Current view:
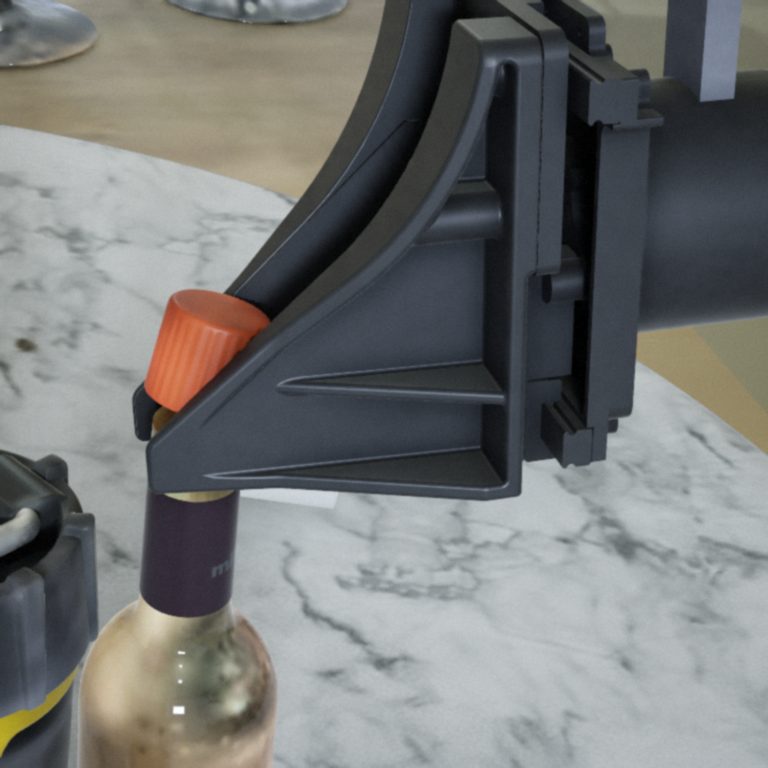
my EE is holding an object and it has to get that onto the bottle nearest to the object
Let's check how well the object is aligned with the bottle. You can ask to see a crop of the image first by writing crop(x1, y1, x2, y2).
crop(70, 260, 310, 500)
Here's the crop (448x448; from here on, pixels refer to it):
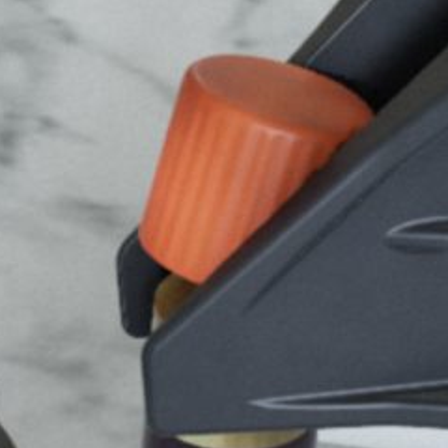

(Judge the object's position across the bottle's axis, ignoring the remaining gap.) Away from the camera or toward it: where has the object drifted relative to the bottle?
Away from it

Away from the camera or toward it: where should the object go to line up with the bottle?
Toward it

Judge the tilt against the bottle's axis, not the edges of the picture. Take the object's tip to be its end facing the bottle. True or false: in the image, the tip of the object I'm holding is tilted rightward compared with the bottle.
False

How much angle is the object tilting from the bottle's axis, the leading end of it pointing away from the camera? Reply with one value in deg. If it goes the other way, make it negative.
-9
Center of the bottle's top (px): [240, 302]
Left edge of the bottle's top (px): [153, 297]
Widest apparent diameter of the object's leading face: 199 px
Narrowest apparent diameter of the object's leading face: 73 px
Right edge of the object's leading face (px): [331, 281]
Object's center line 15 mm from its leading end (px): [267, 144]
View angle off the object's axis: 68 degrees
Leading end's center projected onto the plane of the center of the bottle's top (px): [232, 293]
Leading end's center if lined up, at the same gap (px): [242, 267]
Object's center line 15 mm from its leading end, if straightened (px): [242, 148]
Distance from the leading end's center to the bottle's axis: 2.3 mm
